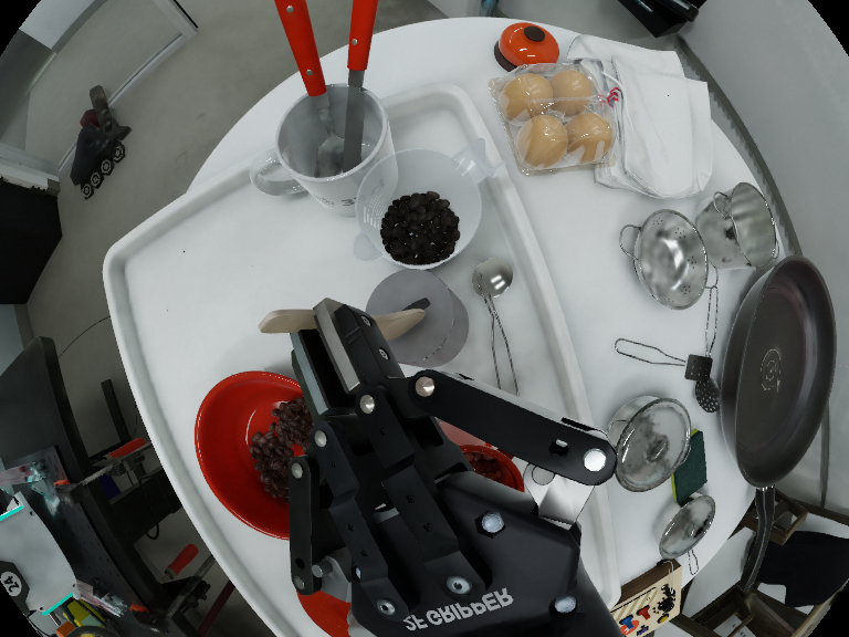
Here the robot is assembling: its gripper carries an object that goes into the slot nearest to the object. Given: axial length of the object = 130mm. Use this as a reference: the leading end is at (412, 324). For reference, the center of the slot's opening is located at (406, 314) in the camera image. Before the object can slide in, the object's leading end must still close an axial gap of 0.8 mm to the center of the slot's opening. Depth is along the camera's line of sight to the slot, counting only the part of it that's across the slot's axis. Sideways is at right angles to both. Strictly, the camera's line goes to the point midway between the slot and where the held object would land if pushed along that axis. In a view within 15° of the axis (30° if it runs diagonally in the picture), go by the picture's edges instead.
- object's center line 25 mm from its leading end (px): (397, 324)
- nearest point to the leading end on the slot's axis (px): (406, 314)
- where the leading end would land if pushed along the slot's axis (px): (413, 324)

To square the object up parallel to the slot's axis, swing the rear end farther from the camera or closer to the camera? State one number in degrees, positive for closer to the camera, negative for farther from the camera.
-4

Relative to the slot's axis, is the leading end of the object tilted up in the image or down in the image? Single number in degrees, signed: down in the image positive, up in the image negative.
-9

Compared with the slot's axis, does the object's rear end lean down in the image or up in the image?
down

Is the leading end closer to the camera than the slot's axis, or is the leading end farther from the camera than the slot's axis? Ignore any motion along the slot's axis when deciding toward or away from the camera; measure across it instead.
closer

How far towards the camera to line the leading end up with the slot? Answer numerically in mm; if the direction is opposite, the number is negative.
-7.7
